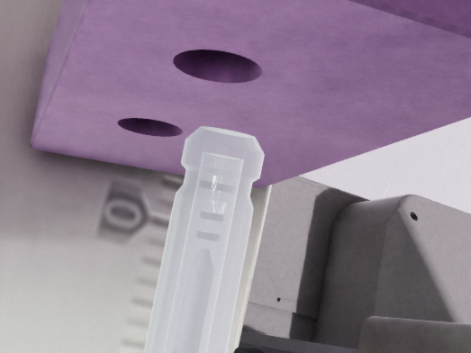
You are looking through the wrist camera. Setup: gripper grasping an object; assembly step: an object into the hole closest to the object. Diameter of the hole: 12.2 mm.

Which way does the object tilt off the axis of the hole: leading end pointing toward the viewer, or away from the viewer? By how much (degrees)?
10.1 degrees toward
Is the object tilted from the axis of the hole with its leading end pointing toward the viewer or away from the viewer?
toward
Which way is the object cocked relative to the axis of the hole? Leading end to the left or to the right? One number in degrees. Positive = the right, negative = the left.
4.2
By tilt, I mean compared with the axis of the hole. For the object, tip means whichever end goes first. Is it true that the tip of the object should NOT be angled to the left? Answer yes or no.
no
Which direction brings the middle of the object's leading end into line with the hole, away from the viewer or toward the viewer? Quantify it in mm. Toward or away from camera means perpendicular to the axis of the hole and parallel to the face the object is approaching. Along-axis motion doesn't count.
5.8 mm away
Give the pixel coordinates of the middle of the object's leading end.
(228, 132)
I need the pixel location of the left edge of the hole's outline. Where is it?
(172, 61)
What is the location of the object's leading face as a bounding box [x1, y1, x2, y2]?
[190, 124, 265, 140]
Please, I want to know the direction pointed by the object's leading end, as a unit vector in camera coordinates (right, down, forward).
[0.19, -0.98, 0.05]
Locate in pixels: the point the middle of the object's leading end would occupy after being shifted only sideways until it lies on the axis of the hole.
(208, 141)
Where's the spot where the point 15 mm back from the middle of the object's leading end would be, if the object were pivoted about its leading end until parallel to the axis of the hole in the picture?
(214, 252)
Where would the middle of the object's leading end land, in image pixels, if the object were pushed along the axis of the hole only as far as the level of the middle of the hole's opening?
(237, 53)
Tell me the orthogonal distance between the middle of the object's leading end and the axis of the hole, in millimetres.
6.3
